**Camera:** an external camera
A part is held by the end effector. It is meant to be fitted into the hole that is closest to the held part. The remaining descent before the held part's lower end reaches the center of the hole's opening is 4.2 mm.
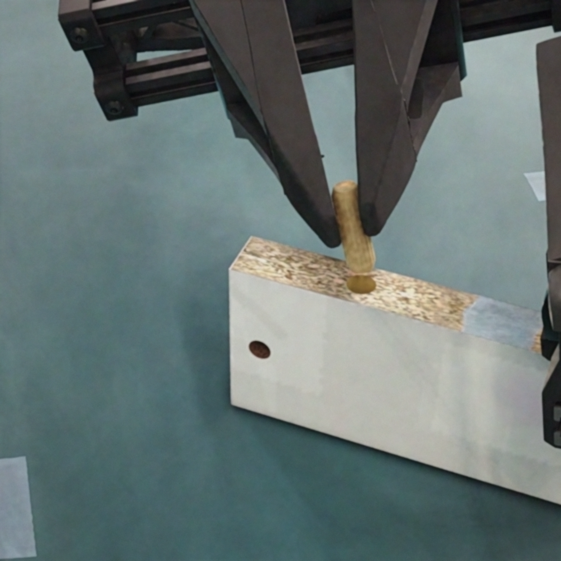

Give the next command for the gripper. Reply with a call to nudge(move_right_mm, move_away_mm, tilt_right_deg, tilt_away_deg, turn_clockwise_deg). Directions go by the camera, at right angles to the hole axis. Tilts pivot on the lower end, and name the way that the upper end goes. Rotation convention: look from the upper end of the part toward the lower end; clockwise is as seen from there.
nudge(0.1, -1.8, 15, -9, 0)

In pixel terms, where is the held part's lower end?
x=362, y=268

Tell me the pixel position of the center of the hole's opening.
x=361, y=284

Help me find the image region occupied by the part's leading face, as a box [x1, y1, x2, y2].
[349, 261, 375, 275]

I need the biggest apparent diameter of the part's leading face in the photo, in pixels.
27 px

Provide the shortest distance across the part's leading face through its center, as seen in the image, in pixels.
14 px

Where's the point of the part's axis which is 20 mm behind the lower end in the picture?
x=347, y=202

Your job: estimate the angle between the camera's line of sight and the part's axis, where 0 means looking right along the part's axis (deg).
60 degrees

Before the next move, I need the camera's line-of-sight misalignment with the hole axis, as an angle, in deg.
49 degrees

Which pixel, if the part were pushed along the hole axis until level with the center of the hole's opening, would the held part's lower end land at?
x=361, y=280

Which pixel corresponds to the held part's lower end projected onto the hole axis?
x=362, y=272
